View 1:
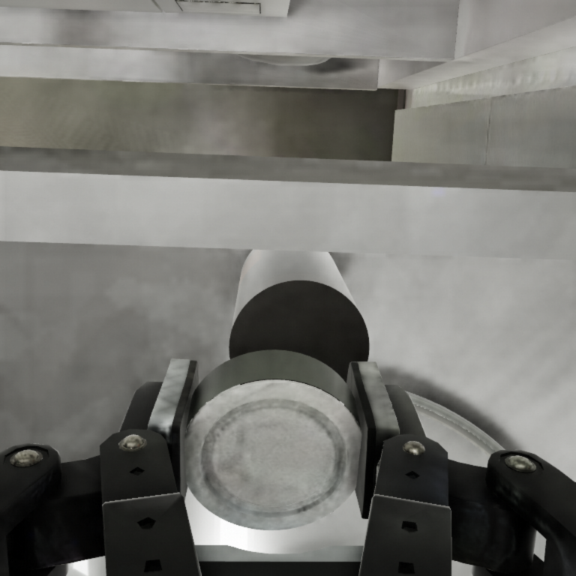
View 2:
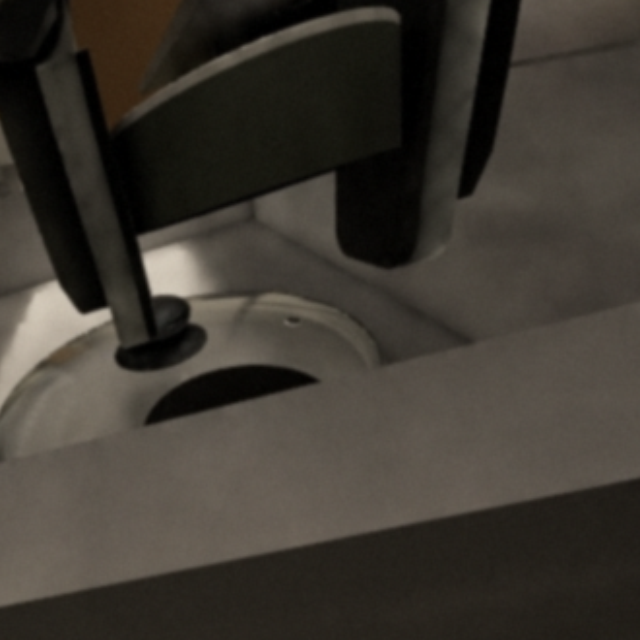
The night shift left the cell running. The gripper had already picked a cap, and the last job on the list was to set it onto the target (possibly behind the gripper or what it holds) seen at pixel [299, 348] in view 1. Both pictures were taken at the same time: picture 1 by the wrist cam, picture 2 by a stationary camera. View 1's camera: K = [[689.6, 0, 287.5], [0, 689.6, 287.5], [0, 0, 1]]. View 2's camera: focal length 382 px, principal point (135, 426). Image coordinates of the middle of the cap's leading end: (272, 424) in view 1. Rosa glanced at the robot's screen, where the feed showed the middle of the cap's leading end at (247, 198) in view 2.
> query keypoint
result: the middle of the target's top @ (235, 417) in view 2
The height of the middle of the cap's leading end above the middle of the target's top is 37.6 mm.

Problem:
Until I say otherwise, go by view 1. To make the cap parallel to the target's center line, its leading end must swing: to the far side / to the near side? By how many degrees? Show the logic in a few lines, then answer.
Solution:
If it were straight, the cap would be seen about 24° from end-on
It's seen about 36° from end-on
Its rear end leans 36 - 24 = 12° to the far side, so its leading end points to the near side
So: far side, 12°

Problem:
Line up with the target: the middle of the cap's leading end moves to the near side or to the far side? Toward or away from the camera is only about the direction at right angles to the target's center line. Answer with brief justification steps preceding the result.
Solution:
View 1: leading end at (272, 424), target at (299, 348)
View 2: leading end at (247, 198), target at (235, 417)
Let g be the gap along the axis, d the offset away from view 1's camera, and s the offset to the right in view 1
s ≈ -8.6 mm
In view 1 it looks 16.4 mm out along the axis: 0.31 g + 0.95 d + 0.07 s = 16.4
In view 2 it looks 34.2 mm out along the axis: 0.78 g + 0.6 d - 0.18 s = 34.2
Solving: g = 37.5 mm, d = 5.7 mm
So: near side

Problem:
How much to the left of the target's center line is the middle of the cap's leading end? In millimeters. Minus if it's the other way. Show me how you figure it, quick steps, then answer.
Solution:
Leading end at (272, 424), target at (299, 348)
Gap along the axis ≈ 37.6 mm
Pushed straight on, it lands at (271, 369)
Its miss has a component of 30.2 px left
Scale that way ≈ 3.5 px/mm
Offset = 30.2 / 3.5 = 8.6 mm
So: 8.6
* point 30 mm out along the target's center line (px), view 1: (305, 387)
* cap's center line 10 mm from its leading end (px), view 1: (273, 452)
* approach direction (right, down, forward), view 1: [-0.03, -0.23, 0.97]
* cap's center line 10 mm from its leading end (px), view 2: (236, 124)
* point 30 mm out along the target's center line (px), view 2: (214, 272)
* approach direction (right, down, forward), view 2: [0.27, 0.76, 0.59]
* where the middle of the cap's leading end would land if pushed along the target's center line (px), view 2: (263, 390)
